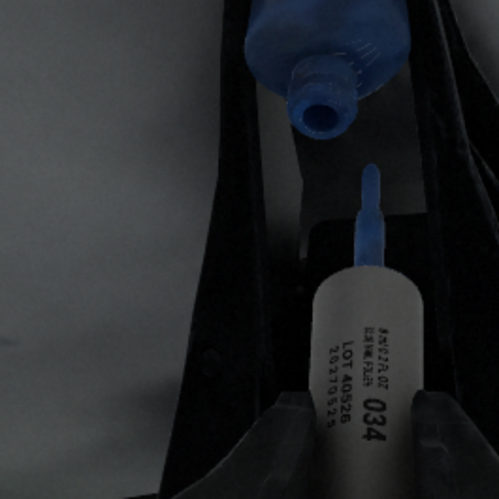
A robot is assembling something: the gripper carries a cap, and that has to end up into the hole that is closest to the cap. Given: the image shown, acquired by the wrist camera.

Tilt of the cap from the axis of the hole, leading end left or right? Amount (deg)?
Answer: 0°
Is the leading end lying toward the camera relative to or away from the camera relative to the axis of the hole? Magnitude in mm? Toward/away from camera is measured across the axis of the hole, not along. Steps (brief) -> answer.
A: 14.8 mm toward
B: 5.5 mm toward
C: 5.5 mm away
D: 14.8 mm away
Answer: Leading end at (371, 166), hole at (320, 118)
Gap along the axis ≈ 5.8 mm
Pushed straight in, it lands at (372, 143)
Its miss has a component of 22.3 px away from the camera
Scale that way ≈ 4.03 px/mm
Offset = 22.3 / 4.03 = 5.5 mm
Answer: C
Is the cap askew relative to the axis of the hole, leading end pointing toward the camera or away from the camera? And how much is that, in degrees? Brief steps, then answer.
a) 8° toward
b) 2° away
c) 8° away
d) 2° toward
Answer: If it were straight, the cap would be seen about 46° from end-on
It's seen about 38° from end-on
Its tail end leans 46 - 38 = 8° toward the camera, so its leading end points away from the camera
Answer: c
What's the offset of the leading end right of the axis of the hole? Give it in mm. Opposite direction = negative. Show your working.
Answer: Leading end at (371, 166), hole at (320, 118)
Gap along the axis ≈ 5.8 mm
Pushed straight in, it lands at (372, 143)
Its miss has a component of 52.6 px right
Scale that way ≈ 5.57 px/mm
Offset = 52.6 / 5.57 = 9.4 mm
Answer: 9.4
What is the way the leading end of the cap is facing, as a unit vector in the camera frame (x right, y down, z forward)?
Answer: [0.00, -0.63, 0.77]
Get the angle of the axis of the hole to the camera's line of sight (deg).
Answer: 43°
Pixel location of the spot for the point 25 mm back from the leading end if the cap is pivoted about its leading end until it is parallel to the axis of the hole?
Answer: (368, 276)
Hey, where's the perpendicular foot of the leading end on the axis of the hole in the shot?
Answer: (318, 141)
